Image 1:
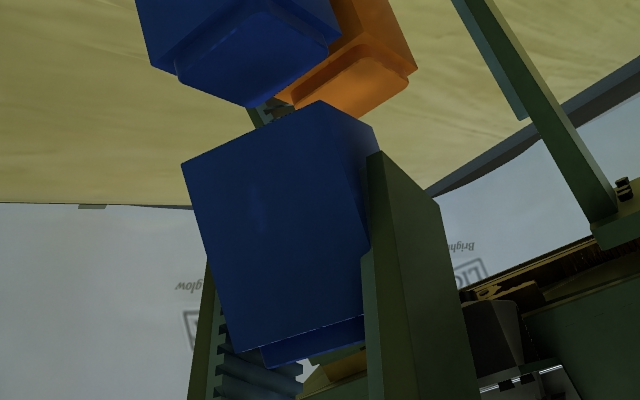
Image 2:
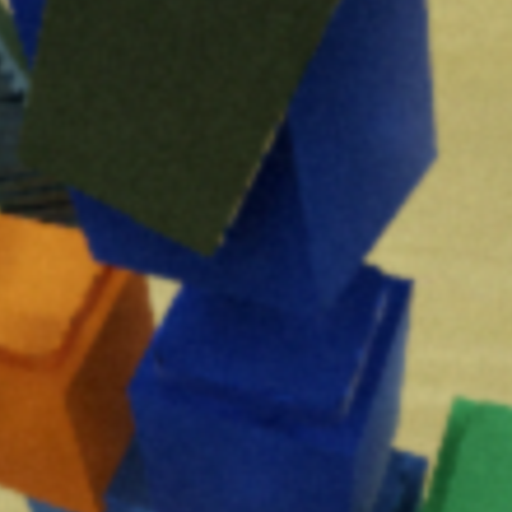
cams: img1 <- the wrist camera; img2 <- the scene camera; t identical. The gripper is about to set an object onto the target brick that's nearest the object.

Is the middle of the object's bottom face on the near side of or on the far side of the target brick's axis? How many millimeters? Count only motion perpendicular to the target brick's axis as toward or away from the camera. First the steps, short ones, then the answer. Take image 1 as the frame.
Image 1: leading end at (282, 143), target brick at (256, 66)
Image 2: leading end at (261, 211), target brick at (270, 312)
Let g be the gap along the axis, d the offset away from image 1's camera, and s the offset to the right in image 1
s ≈ 0.3 mm
In image 1 it looks 16.9 mm out along the axis: 0.83 g + 0.56 d = 16.9
In image 2 it looks -0.5 mm across the axis (right is positive): -0.63 d - 0.78 s = -0.5
Solving: g = 20.1 mm, d = 0.4 mm
Answer: 0.4 mm to the far side
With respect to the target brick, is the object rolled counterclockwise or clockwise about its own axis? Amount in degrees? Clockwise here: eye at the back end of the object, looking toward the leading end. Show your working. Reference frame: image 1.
Across its leading end, its midline runs from (221, 170) to (349, 114)
Matched to the target brick, that would run from (228, 171) to (344, 112)
So it's rolled about 9° clockwise
Answer: 9 degrees clockwise
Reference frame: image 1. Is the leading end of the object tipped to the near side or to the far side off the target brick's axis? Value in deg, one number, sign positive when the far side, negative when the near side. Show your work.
If it were straight, the object would be seen about 64° from end-on
It's seen about 74° from end-on
Its back end leans 74 - 64 = 10° to the far side, so its leading end points to the near side
Answer: -10
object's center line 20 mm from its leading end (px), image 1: (311, 231)
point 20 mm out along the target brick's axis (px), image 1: (281, 142)
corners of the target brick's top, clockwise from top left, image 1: (170, 81), (262, 7), (335, 53), (252, 112)
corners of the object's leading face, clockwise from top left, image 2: (216, 129), (438, 157), (322, 321), (91, 262)
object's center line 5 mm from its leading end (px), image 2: (255, 179)
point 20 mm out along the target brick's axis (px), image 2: (265, 211)
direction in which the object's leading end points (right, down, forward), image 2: [0.30, 0.77, 0.56]
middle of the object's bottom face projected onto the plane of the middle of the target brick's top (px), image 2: (266, 311)
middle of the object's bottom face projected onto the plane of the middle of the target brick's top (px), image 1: (258, 67)
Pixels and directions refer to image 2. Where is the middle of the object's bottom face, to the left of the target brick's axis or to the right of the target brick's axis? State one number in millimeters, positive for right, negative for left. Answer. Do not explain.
-0.5
